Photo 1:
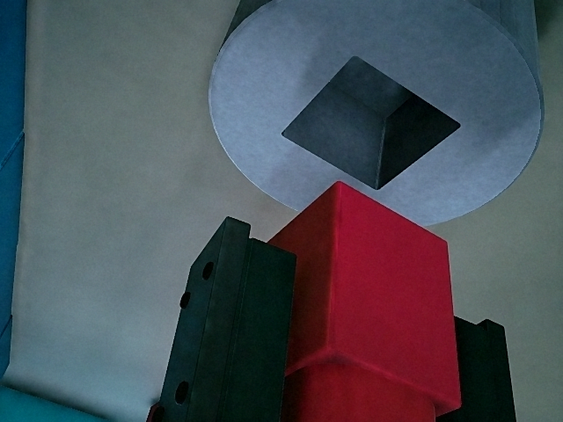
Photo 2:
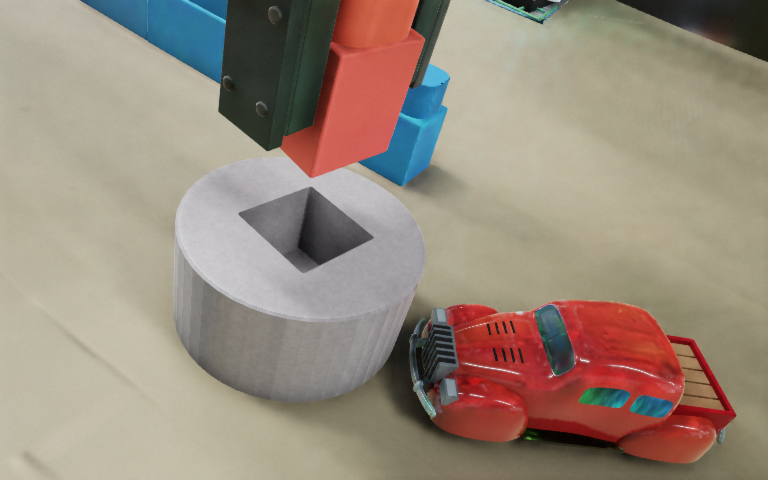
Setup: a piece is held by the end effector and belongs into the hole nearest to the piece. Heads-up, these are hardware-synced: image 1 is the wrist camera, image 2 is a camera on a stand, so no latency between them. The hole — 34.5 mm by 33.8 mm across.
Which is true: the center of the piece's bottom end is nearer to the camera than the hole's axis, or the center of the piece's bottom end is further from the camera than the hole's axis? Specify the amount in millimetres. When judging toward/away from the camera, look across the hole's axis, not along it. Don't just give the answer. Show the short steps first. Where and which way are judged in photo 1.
Photo 1: leading end at (349, 246), hole at (367, 130)
Photo 2: leading end at (318, 133), hole at (307, 225)
Let g be the gap along the axis, d the offset away from photo 1's camera, and s the offset to the right in photo 1
s ≈ 0.1 mm
In photo 1 it looks 26.9 mm out along the axis: 0.69 g + 0.73 d = 26.9
In photo 2 it looks -2.5 mm across the axis (right is positive): -0.98 d - 0.18 s = -2.5
Solving: g = 36.3 mm, d = 2.5 mm
Answer: further, 2.5 mm

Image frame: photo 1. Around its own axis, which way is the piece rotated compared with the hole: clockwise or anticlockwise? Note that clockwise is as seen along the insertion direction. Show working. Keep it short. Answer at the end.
Across its leading end, its midline runs from (294, 217) to (400, 273)
Matched to the hole, that would run from (292, 218) to (402, 272)
So it's rolled about 2° clockwise
Answer: clockwise

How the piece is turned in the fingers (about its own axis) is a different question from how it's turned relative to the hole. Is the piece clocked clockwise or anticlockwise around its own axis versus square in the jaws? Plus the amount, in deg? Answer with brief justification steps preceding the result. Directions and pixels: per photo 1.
Across its leading end, its midline runs from (294, 217) to (400, 273)
Square in the fingers, that would run from (289, 221) to (405, 269)
So it's rolled about 7° clockwise
Answer: clockwise, 7°

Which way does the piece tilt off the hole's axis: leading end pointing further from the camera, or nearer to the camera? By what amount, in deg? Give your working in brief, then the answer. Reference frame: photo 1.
Leading end at (349, 246)
30 mm back along its center line: (344, 364)
If it were straight, that would be at (330, 366)
The difference has a component of 3.3 px nearer to the camera
At about 2.17 px/mm, that's 3.3 / 2.17 = 1.5 mm
Its rear end leans asin(1.5 / 30) = 3° that way, so its leading end points further from the camera
Answer: further, 3°
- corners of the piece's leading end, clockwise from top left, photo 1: (256, 250), (338, 178), (449, 242), (358, 300)
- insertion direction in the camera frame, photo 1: [0.19, -0.77, 0.61]
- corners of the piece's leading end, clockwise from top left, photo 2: (246, 115), (325, 95), (388, 151), (310, 179)
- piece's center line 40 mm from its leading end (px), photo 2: (348, 10)
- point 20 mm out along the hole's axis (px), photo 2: (317, 179)
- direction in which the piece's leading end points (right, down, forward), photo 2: [-0.27, 0.68, 0.68]
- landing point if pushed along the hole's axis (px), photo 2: (300, 223)
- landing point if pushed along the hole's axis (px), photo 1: (366, 137)
